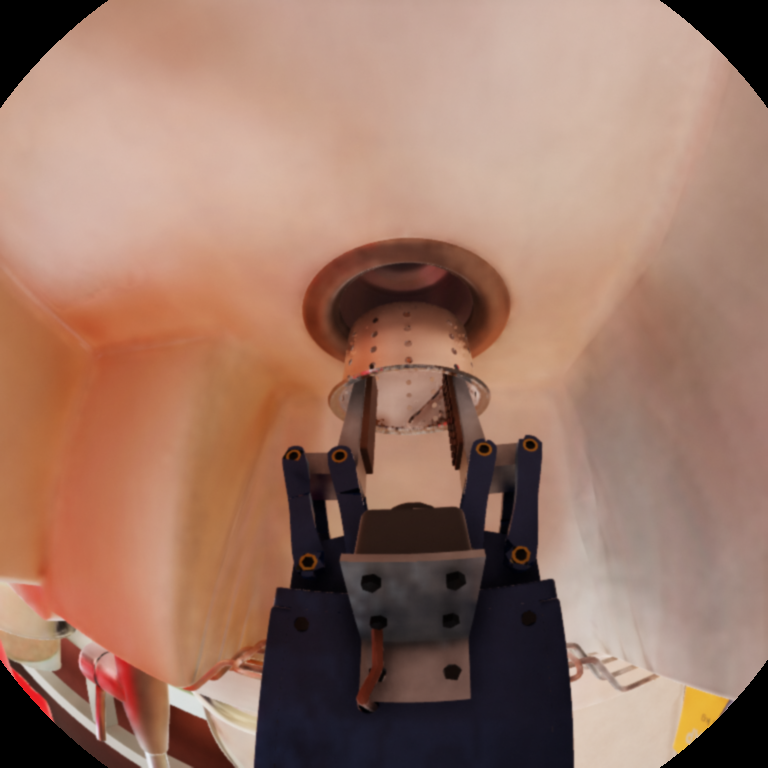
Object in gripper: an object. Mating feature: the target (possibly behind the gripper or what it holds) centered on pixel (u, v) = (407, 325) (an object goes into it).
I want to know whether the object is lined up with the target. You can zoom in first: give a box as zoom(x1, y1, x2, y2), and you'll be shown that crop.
zoom(220, 170, 560, 510)
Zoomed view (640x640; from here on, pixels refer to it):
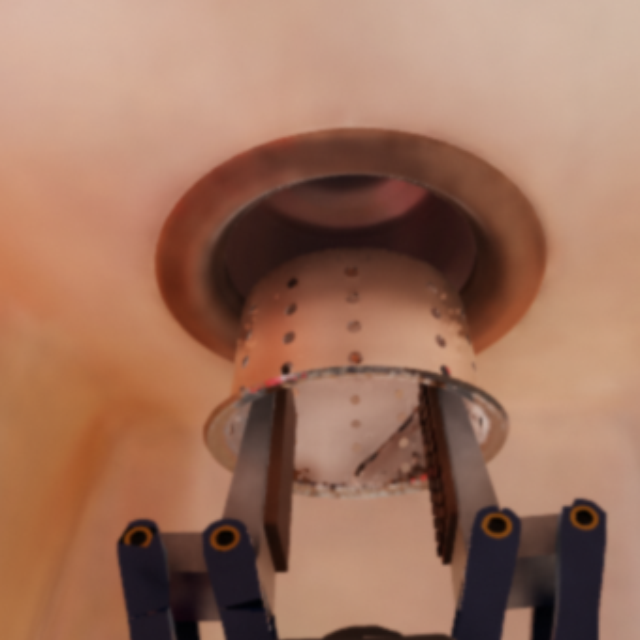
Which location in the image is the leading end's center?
x=352, y=315
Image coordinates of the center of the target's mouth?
x=352, y=293
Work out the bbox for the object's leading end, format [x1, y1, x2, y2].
[245, 242, 460, 371]
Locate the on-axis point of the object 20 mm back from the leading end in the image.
x=354, y=374
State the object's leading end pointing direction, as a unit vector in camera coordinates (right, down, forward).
[0.01, -0.88, 0.47]
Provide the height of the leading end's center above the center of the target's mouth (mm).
3.8
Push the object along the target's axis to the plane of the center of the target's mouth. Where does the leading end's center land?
x=352, y=305
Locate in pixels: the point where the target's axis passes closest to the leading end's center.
x=352, y=303
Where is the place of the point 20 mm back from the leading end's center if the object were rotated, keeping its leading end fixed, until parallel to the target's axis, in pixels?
x=355, y=374
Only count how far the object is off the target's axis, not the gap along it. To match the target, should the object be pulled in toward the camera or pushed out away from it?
Pulled in
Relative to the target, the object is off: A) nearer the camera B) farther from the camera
B
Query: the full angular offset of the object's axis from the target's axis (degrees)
0
